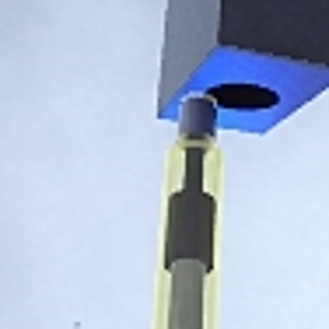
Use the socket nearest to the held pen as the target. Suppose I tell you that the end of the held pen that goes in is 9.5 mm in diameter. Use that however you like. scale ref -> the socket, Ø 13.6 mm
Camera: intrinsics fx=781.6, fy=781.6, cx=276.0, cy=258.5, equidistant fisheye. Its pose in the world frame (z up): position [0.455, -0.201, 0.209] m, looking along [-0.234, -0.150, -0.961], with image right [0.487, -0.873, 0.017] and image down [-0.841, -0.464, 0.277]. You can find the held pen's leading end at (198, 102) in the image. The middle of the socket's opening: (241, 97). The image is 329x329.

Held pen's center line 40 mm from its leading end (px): (185, 322)
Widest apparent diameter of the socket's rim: 77 px
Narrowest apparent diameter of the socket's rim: 27 px
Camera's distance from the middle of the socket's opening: 13.9 cm
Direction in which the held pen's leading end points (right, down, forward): [0.00, -0.89, 0.45]
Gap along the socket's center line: 3 mm
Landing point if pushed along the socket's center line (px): (199, 85)
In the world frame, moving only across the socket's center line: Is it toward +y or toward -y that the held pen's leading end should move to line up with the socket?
-y
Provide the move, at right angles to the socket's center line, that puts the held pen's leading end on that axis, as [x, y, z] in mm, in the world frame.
[1.3, -7.3, -4.5]
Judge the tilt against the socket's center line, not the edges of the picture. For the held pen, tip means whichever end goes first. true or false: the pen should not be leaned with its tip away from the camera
true
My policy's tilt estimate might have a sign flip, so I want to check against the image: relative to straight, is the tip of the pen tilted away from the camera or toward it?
The tip is tilted away from the camera.
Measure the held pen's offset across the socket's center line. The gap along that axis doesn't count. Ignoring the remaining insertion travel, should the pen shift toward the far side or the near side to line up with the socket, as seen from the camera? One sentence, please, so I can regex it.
It should shift toward the far side.
